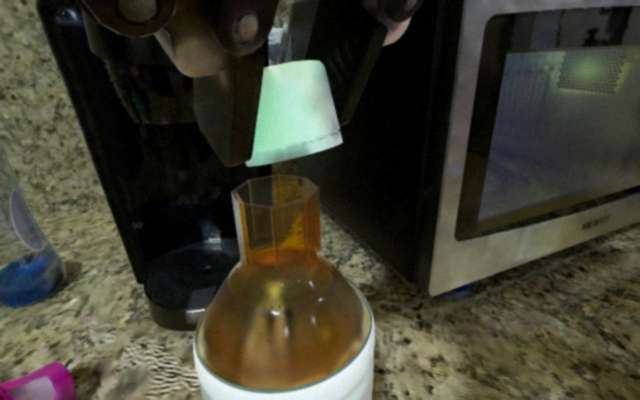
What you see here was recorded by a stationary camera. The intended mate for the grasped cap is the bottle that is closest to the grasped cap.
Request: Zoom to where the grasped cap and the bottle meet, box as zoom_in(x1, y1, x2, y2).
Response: zoom_in(180, 40, 390, 250)
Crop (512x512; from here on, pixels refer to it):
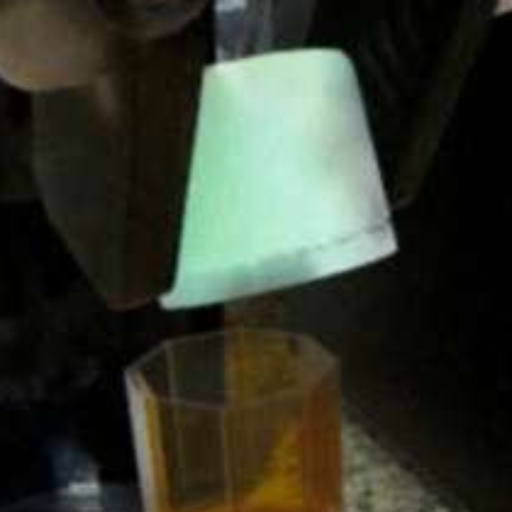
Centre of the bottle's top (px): (232, 364)
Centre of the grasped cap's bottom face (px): (280, 276)
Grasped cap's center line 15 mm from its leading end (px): (251, 159)
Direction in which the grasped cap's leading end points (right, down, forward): [0.23, 0.95, 0.23]
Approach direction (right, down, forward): [0.02, 0.91, 0.42]
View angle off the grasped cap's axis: 85°
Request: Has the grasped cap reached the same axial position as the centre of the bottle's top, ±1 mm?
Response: No
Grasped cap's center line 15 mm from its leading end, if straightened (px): (274, 157)
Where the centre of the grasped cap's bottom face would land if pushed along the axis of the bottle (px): (284, 343)
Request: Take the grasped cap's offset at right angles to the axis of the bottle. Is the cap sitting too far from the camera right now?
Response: Yes
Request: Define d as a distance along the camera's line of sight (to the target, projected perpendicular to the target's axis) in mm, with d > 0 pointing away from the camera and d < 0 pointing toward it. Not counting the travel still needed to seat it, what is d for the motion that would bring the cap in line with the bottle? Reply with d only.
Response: -6.2
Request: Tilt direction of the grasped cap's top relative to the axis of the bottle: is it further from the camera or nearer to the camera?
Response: Further
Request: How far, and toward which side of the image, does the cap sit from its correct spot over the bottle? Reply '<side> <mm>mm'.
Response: right 6.9mm
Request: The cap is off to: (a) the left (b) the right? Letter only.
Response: b
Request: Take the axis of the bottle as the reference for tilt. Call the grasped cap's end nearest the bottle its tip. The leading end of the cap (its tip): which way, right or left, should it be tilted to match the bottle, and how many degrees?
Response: Left, 10°
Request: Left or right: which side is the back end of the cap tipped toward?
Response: Left
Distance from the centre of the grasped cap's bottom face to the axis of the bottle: 9.3 mm
